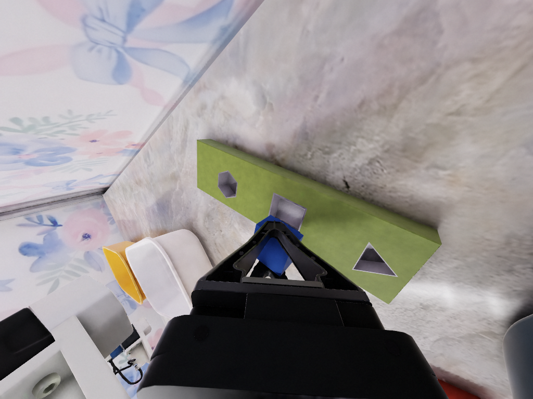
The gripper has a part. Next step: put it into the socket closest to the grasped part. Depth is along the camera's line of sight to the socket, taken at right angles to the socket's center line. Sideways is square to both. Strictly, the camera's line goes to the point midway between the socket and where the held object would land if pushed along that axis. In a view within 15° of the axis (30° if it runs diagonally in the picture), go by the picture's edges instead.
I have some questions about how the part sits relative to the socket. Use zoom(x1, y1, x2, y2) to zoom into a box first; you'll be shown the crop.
zoom(250, 180, 360, 290)
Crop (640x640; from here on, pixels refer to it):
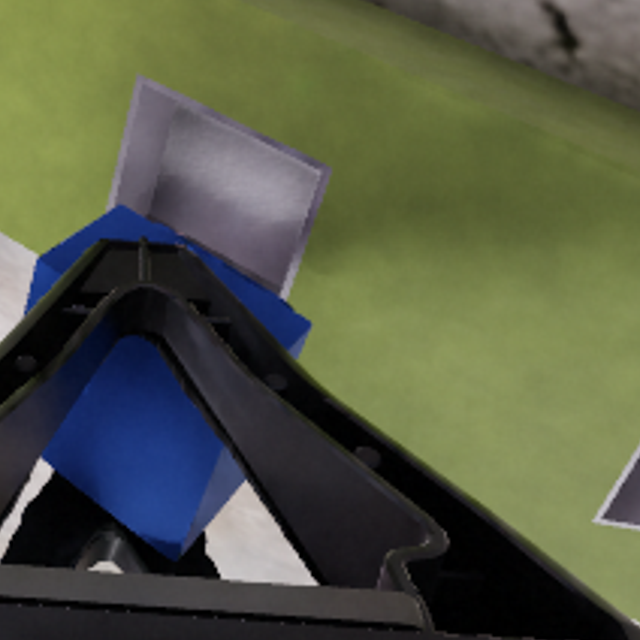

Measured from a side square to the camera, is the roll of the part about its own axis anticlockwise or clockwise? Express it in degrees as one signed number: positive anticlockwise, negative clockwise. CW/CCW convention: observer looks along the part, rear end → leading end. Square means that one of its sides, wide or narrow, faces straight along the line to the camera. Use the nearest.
21

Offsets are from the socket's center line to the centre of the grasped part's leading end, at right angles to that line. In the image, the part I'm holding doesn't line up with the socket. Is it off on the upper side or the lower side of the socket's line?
lower

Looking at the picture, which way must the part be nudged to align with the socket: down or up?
Up

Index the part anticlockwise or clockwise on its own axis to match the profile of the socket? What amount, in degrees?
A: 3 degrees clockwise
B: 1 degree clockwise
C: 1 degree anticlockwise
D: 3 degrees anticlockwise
D

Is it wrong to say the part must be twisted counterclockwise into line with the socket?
No

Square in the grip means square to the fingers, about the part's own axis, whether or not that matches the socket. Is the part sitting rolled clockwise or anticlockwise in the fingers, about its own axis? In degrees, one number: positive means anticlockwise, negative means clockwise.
-8
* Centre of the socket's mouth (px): (204, 211)
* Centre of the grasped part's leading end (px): (199, 328)
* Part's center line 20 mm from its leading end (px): (122, 397)
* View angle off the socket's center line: 38 degrees
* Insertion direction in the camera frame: [0.58, -0.30, 0.76]
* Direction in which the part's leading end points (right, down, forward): [0.59, -0.31, 0.75]
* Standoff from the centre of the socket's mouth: 17.9 mm
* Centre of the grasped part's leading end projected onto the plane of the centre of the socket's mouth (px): (255, 277)
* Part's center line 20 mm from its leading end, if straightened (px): (124, 397)
